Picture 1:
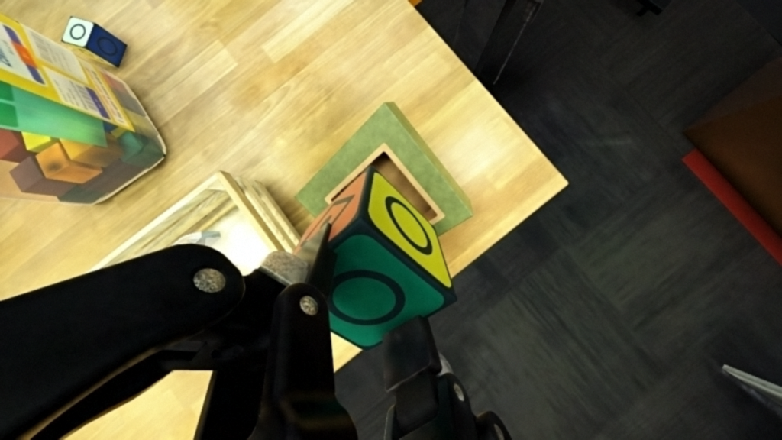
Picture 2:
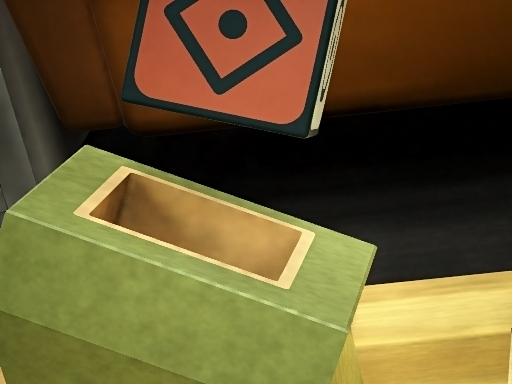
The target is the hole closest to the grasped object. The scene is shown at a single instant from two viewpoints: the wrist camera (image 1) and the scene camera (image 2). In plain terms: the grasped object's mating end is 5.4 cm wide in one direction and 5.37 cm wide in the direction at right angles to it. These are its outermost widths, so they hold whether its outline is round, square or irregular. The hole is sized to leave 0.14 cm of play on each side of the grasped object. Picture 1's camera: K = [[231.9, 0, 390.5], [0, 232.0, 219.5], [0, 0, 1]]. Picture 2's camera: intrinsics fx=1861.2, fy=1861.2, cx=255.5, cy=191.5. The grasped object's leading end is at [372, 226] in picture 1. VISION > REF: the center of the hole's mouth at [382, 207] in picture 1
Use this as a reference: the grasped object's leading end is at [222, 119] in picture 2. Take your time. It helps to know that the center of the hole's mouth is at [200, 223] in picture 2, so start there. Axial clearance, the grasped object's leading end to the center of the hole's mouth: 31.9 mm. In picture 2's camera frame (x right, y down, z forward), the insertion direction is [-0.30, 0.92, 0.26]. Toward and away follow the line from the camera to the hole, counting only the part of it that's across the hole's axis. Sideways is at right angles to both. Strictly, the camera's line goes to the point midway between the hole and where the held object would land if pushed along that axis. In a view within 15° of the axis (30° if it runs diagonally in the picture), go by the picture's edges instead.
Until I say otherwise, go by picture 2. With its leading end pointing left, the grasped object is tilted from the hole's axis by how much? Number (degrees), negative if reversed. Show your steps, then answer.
Leading end at [222, 119]
30 mm back along its center line: [243, 17]
If it were straight, that would be at [254, 22]
The difference has a component of 11.9 px left
At about 3.49 px/mm, that's 11.9 / 3.49 = 3.4 mm
Its back end leans asin(3.4 / 30) = 7° that way, so its leading end points right
Answer: -7

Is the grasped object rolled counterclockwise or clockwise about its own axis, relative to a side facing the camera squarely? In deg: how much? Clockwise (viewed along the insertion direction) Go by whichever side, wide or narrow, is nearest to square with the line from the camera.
Clockwise, 6 degrees

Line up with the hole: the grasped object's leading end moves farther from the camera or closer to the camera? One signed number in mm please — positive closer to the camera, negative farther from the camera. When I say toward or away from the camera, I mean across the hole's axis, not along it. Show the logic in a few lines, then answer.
Picture 2: leading end at [222, 119], hole at [200, 223]
Picture 1: leading end at [372, 226], hole at [382, 207]
Let g be the gap along the axis, d the offset away from picture 2's camera, and s the offset to the right in picture 2
s ≈ -3.1 mm
In picture 2 it looks 30.7 mm out along the axis: 0.96 g + 0.28 d = 30.7
In picture 1 it looks 1.0 mm across the axis (right is positive): 0.97 d - 0.22 s = 1.0
Solving: g = 31.9 mm, d = 0.3 mm
Answer: 0.3

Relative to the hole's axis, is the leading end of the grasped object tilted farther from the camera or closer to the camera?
Closer
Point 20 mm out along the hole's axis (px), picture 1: [374, 220]
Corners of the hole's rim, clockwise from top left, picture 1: [330, 199], [384, 150], [438, 215], [380, 252]
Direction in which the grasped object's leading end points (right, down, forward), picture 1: [-0.01, -0.51, 0.86]
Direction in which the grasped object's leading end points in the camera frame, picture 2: [-0.20, 0.98, 0.06]
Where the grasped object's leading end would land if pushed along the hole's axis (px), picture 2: [190, 220]
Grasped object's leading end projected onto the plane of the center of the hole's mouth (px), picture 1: [385, 205]
